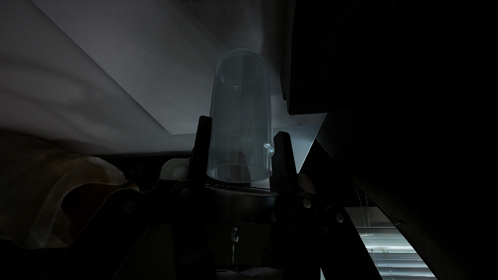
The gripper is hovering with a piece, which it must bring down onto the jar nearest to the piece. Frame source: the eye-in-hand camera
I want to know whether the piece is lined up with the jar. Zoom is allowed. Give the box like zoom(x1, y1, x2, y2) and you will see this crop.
zoom(170, 130, 310, 270)
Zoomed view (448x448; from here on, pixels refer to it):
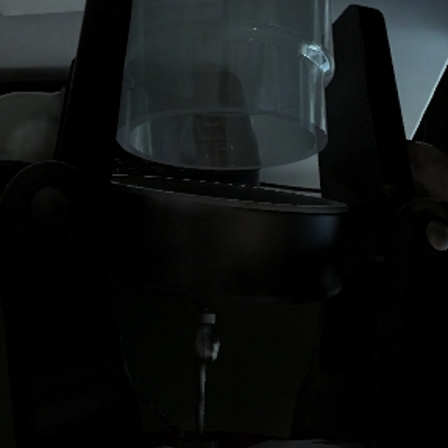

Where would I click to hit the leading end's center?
(221, 189)

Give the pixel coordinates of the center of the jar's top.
(222, 144)

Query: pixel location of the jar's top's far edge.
(222, 171)

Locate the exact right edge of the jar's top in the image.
(327, 145)

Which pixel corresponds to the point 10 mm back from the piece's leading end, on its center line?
(214, 248)

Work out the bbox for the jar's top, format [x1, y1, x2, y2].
[117, 107, 328, 171]

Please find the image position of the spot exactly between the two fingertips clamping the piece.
(232, 5)

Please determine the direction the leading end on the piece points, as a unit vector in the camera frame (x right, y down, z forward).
[0.11, -0.97, 0.21]

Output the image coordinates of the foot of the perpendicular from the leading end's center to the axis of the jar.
(221, 190)

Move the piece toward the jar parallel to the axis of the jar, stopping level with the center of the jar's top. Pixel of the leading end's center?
(222, 142)

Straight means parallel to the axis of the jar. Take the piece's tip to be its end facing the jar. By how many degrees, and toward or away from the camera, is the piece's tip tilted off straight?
16 degrees, toward the camera.

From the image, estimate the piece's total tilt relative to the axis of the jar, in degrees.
17 degrees

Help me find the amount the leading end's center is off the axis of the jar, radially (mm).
0.7 mm
